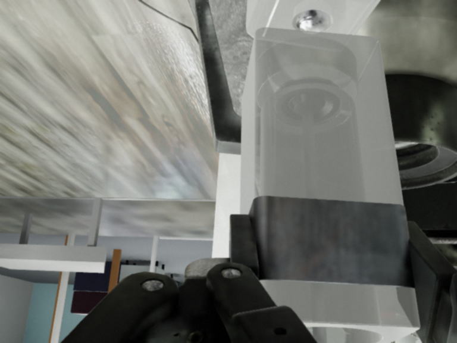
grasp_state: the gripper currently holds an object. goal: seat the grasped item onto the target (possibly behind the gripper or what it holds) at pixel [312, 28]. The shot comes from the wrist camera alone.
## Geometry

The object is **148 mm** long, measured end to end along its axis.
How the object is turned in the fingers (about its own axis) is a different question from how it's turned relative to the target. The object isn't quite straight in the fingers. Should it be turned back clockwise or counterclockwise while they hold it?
It should be turned back counterclockwise, 4 degrees.
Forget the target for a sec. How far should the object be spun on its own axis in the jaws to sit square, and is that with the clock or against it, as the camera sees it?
4 degrees against the clock
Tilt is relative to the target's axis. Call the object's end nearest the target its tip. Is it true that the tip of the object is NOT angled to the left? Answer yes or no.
no
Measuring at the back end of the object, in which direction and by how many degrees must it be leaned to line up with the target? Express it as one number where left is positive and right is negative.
+3°
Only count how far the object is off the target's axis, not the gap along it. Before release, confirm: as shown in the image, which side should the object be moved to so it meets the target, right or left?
Right
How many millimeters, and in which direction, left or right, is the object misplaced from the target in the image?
2.6 mm, left
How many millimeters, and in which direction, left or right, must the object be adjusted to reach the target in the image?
2.6 mm, right
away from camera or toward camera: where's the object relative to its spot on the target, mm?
away from camera, 6.8 mm
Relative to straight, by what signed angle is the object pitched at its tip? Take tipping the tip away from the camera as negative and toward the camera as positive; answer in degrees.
-9°
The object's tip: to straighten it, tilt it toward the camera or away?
Toward, by 9°.
